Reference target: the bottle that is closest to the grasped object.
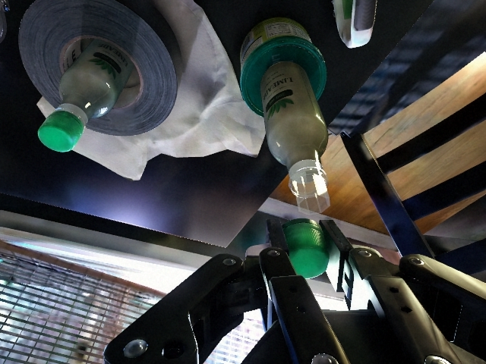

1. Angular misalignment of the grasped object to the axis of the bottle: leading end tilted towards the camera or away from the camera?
Away
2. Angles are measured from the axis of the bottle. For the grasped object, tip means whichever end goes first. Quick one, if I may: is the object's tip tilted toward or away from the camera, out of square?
Away
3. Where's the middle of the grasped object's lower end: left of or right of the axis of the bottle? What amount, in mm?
11.7 mm left
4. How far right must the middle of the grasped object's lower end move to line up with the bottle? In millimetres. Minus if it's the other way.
11.7
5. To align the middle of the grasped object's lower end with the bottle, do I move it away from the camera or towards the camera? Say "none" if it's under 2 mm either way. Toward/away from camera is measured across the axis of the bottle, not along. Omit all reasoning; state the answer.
Away
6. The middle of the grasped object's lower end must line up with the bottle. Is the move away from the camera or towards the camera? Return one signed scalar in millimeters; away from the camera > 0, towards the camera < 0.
4.8
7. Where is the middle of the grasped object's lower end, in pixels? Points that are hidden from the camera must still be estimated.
[299, 234]
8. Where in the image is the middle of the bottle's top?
[313, 204]
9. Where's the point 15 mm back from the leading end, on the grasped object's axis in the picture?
[303, 255]
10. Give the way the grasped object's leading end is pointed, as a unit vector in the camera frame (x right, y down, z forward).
[0.01, -0.57, 0.82]
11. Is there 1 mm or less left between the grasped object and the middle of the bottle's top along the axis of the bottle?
No
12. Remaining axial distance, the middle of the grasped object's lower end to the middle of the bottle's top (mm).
22.9 mm
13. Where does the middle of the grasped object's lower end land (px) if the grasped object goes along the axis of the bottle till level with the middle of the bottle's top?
[293, 203]
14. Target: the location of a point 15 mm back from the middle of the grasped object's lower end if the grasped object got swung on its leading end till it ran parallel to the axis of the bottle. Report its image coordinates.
[304, 258]
